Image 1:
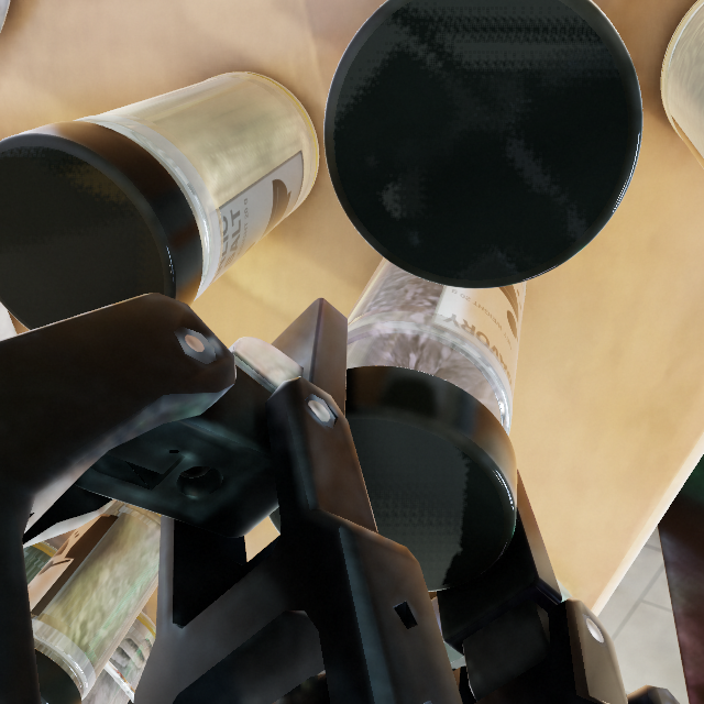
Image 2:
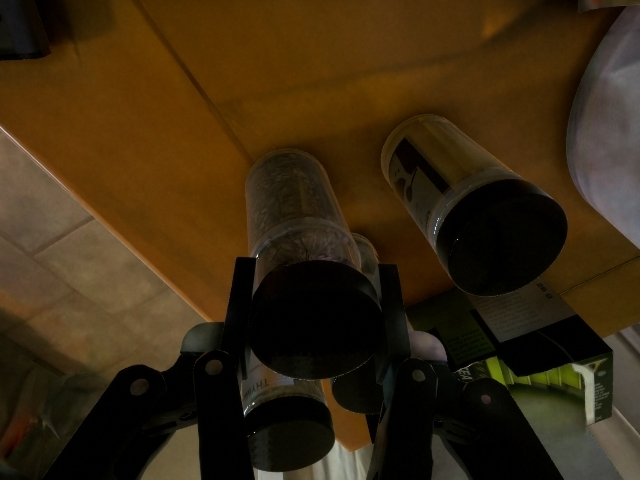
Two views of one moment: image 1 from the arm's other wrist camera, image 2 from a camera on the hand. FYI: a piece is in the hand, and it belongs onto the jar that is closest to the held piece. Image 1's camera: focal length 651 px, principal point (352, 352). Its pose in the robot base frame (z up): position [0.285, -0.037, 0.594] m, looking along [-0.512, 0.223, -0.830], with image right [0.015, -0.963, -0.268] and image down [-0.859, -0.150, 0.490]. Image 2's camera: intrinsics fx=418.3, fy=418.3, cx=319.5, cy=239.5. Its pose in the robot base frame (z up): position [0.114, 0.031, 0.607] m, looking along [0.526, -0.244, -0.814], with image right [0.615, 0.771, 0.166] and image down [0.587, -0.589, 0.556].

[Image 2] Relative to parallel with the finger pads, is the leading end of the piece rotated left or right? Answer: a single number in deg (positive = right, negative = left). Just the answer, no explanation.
-3

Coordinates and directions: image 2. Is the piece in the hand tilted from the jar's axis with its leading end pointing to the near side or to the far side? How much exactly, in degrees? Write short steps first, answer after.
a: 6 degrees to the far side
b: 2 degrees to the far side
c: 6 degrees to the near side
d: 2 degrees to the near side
Leading end at (314, 311)
10 mm back along its center line: (316, 332)
If it were straight, that would be at (319, 332)
The difference has a component of 0.6 px to the near side
At about 2.09 px/mm, that's 0.6 / 2.09 = 0.3 mm
Its rear end leans asin(0.3 / 10) = 2° that way, so its leading end points to the far side
Final answer: b

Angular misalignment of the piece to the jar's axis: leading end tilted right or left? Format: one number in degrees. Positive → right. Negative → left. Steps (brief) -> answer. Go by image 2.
Leading end at (314, 311)
10 mm back along its center line: (316, 332)
If it were straight, that would be at (319, 332)
The difference has a component of 2.5 px left
At about 3.02 px/mm, that's 2.5 / 3.02 = 0.8 mm
Its rear end leans asin(0.8 / 10) = 5° that way, so its leading end points right
Final answer: 5

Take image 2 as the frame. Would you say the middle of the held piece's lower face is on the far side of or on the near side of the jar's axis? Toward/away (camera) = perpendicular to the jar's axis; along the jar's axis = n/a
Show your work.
Image 2: leading end at (314, 311), jar at (306, 274)
Image 1: leading end at (393, 463), jar at (405, 416)
Let g be the gap along the axis, d the offset away from image 2's camera, and s the offset to the right in image 2
s ≈ -0.1 mm
In image 2 it looks 13.3 mm out along the axis: 0.64 g + 0.77 d = 13.3
In image 1 it looks 9.1 mm out along the axis: 0.6 g - 0.76 d - 0.24 s = 9.1
Solving: g = 18.0 mm, d = 2.3 mm
Final answer: Far side
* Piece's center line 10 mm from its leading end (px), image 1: (383, 502)
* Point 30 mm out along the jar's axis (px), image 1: (370, 514)
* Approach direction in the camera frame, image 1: [0.27, -0.49, 0.83]
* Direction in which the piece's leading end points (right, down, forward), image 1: [0.21, -0.55, 0.81]
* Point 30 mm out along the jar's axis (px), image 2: (319, 331)
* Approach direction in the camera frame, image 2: [-0.17, -0.56, 0.81]
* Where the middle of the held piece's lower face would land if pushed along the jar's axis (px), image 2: (307, 278)
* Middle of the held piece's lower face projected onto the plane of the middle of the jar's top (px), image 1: (411, 409)
